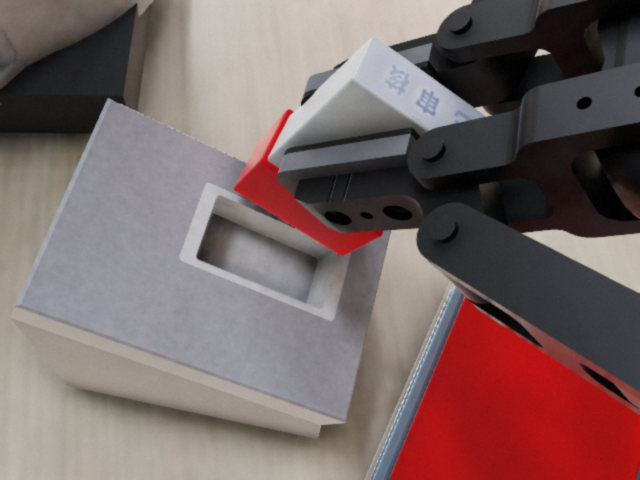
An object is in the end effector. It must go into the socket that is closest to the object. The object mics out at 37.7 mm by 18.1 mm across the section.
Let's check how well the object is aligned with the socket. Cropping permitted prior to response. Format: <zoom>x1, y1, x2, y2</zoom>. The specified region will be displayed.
<zoom>140, 60, 510, 430</zoom>
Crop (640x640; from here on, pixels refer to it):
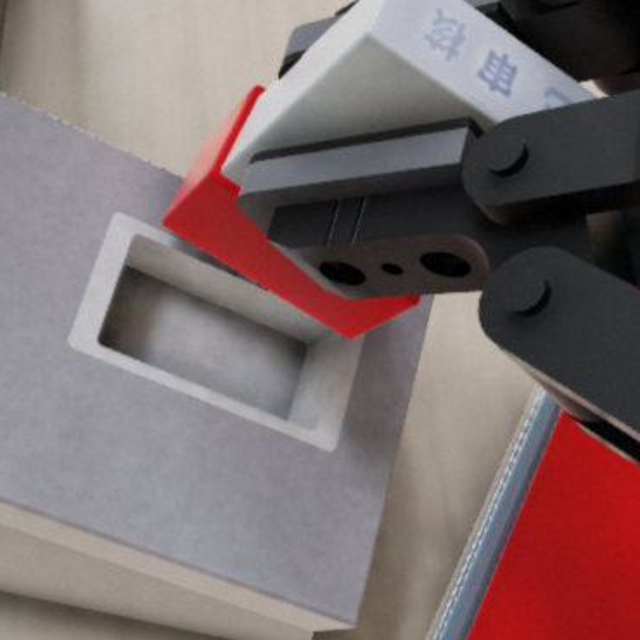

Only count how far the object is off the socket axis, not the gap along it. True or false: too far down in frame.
False

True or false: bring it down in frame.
True

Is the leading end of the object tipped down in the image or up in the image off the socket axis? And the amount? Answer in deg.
Down, 0.6°

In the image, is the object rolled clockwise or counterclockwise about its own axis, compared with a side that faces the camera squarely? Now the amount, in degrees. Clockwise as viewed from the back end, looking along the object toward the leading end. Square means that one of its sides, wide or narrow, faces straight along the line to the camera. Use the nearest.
Counterclockwise, 22.8°

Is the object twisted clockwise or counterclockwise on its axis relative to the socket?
Clockwise

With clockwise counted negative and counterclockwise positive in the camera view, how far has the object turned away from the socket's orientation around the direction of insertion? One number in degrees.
-8.5°
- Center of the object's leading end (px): (279, 240)
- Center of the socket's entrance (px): (226, 333)
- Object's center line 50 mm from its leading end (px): (432, 119)
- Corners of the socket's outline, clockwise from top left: (134, 231), (344, 324), (315, 433), (95, 343)
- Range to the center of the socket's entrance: 20.2 cm
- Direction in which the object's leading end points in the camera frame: [-0.43, 0.27, 0.86]
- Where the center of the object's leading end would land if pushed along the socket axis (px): (268, 248)
